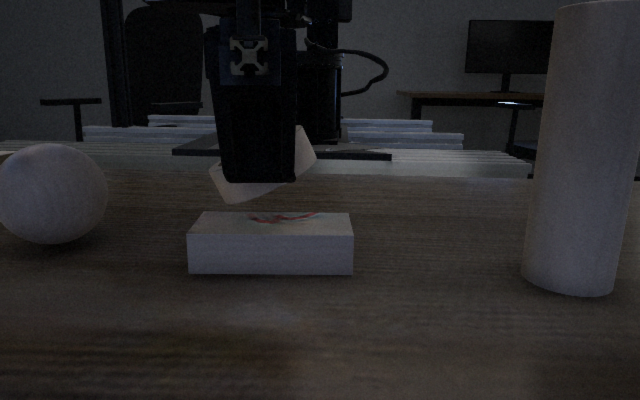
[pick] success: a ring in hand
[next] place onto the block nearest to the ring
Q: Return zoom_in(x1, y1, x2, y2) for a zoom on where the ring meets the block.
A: zoom_in(90, 80, 380, 370)
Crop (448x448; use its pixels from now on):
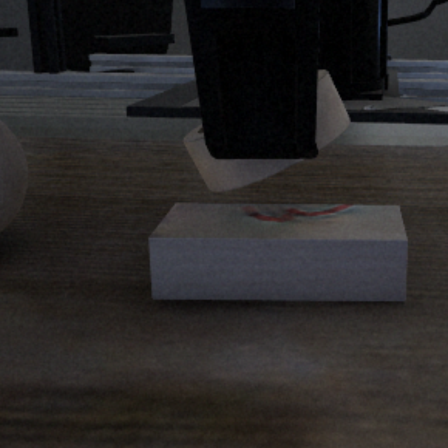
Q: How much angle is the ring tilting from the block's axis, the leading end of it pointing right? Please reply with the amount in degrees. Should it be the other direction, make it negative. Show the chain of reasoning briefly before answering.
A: Leading end at (280, 154)
10 mm back along its center line: (263, 120)
If it were straight, that would be at (279, 116)
The difference has a component of 16.6 px left
At about 3.86 px/mm, that's 16.6 / 3.86 = 4.3 mm
Its top leans asin(4.3 / 10) = 25° that way, so its leading end points right
Answer: +25
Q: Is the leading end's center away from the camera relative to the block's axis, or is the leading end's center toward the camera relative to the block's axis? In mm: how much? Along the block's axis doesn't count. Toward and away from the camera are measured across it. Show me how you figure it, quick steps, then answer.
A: Leading end at (280, 154), block at (283, 219)
Gap along the axis ≈ 13.2 mm
Pushed straight on, it lands at (280, 202)
Its miss has a component of 17.3 px away from the camera
Scale that way ≈ 1.11 px/mm
Offset = 17.3 / 1.11 = 15.6 mm
Answer: Away, 15.6 mm
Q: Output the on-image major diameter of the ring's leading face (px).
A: 157 px
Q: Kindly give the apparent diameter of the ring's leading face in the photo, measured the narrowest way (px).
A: 30 px
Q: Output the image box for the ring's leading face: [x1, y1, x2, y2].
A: [210, 119, 350, 193]
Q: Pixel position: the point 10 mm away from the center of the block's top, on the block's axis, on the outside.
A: (282, 180)
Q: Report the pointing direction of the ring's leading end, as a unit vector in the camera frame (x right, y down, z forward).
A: [0.41, 0.87, 0.27]
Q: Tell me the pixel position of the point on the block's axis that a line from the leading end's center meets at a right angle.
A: (282, 167)
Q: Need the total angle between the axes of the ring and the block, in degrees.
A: 25°
